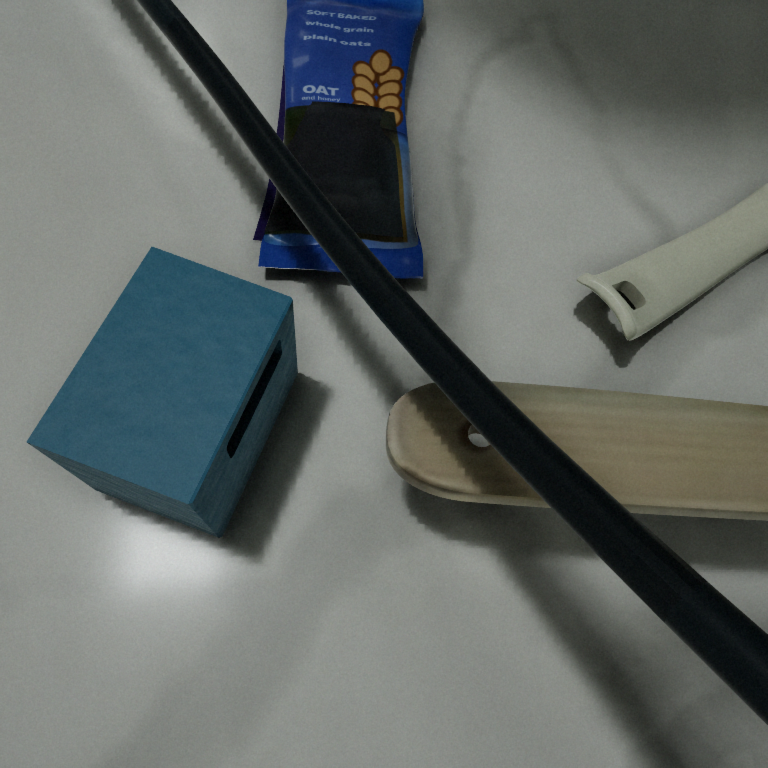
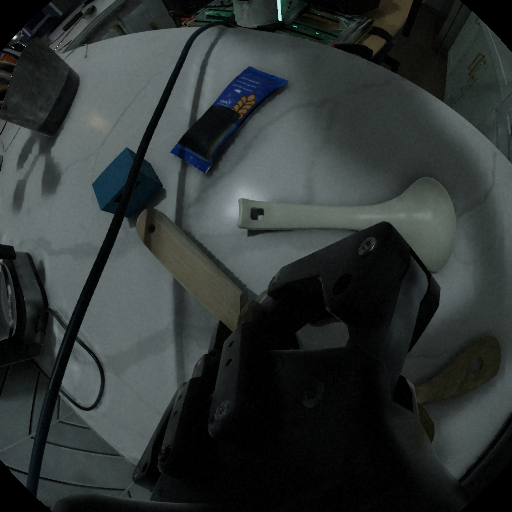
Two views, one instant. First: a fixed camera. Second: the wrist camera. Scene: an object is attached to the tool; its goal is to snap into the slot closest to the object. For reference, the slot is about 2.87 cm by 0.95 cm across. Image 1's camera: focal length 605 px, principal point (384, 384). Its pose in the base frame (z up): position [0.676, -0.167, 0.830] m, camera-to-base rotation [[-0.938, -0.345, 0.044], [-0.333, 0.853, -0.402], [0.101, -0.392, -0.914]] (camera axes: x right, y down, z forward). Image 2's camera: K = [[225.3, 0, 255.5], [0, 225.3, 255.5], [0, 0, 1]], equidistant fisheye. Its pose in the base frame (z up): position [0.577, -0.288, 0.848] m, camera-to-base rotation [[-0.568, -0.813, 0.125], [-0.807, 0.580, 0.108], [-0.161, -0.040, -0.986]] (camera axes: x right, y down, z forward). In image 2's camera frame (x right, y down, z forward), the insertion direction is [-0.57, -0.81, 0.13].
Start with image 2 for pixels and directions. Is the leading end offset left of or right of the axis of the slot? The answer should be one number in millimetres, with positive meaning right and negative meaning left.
+4
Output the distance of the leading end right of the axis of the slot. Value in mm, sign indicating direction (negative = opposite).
+4
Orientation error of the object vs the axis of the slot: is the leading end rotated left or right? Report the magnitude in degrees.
10 deg left
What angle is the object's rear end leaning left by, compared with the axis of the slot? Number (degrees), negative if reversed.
-10
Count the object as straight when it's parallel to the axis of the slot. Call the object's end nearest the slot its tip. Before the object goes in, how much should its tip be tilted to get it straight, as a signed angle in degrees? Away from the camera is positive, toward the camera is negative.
-11°
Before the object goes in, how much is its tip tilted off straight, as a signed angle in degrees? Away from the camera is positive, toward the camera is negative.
+11°
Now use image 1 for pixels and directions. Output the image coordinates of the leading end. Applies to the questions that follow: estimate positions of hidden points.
(386, 432)
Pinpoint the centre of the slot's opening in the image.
(256, 397)
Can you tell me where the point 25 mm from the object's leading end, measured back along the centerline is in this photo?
(495, 442)
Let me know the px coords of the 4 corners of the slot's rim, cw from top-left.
(280, 336), (282, 354), (231, 460), (225, 447)
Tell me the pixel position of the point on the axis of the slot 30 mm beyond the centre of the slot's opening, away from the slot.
(379, 443)
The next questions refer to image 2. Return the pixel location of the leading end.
(142, 215)
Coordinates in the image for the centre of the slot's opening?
(127, 192)
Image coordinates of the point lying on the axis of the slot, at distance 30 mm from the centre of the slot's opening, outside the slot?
(139, 217)
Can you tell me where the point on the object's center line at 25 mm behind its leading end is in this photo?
(158, 233)
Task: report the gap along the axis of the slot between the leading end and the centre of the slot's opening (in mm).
30
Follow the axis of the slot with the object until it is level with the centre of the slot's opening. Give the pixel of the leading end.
(130, 189)
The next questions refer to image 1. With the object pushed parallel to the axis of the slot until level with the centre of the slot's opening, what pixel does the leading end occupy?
(262, 386)
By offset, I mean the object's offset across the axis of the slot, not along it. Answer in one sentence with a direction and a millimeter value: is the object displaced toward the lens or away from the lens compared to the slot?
It is displaced 2 mm away from the lens.
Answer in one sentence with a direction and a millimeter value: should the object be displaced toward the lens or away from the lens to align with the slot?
It should be displaced 2 mm toward the lens.
